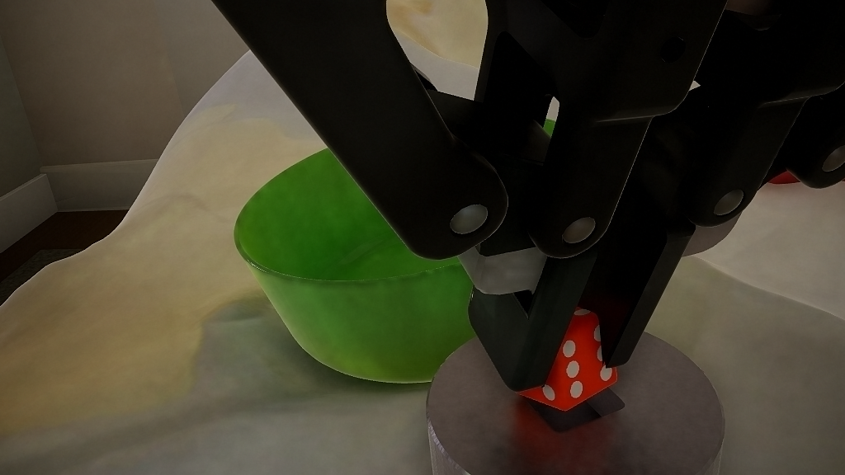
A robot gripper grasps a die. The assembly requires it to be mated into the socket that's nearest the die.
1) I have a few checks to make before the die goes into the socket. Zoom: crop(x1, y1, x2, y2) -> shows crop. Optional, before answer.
crop(500, 285, 690, 475)
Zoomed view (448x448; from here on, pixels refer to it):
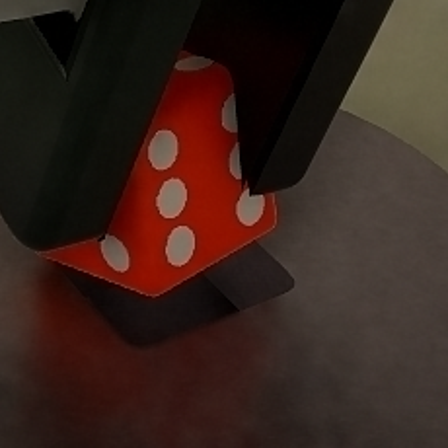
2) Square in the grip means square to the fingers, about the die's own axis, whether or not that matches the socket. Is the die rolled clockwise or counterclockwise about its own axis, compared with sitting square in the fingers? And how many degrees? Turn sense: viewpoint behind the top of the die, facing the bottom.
13 degrees counterclockwise
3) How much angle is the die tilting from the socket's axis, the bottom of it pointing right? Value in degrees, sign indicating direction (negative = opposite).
+10
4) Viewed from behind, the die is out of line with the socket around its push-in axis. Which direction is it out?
Counterclockwise
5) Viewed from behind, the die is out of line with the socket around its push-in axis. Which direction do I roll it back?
Clockwise
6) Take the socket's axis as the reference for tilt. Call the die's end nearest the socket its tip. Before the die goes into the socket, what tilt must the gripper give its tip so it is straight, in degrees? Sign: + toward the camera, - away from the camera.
-13°
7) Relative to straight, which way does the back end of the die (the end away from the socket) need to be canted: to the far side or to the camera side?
Camera side
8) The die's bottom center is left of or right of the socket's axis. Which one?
Left
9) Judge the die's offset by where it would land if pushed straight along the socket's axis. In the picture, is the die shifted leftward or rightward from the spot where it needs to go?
It's shifted leftward.
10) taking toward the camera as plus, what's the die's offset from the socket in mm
+0.7 mm
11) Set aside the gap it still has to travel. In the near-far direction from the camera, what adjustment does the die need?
Move it farther from the camera.
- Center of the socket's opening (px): [163, 260]
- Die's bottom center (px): [154, 244]
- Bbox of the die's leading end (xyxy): [26, 190, 285, 306]
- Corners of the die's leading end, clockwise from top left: [26, 257], [152, 190], [285, 229], [155, 306]
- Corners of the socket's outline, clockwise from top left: [31, 235], [189, 178], [303, 286], [132, 353]
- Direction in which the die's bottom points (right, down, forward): [0.21, 0.96, 0.20]
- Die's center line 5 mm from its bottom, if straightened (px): [154, 196]
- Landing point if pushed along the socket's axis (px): [154, 265]
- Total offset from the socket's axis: 1.0 mm
